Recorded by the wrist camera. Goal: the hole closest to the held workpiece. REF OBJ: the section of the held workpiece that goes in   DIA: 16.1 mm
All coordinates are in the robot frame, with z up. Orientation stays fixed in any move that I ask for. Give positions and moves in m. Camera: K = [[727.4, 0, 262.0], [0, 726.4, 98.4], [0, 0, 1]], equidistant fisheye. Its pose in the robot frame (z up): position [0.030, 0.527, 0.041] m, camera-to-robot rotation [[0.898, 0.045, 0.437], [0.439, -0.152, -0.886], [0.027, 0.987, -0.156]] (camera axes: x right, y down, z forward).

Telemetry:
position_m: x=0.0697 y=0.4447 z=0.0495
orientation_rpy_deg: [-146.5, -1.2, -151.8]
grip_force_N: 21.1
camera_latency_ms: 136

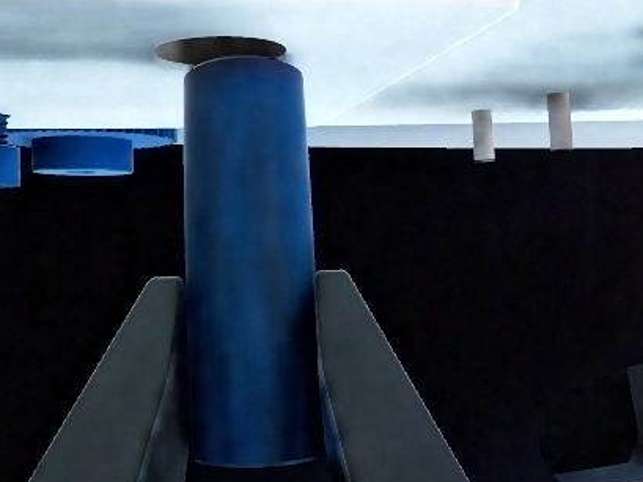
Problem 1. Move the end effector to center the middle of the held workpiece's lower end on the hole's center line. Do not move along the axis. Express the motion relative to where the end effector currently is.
x=-0.0048 y=0.0033 z=0.0000
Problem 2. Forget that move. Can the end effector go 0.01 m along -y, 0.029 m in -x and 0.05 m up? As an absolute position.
x=0.0407 y=0.4347 z=0.0995
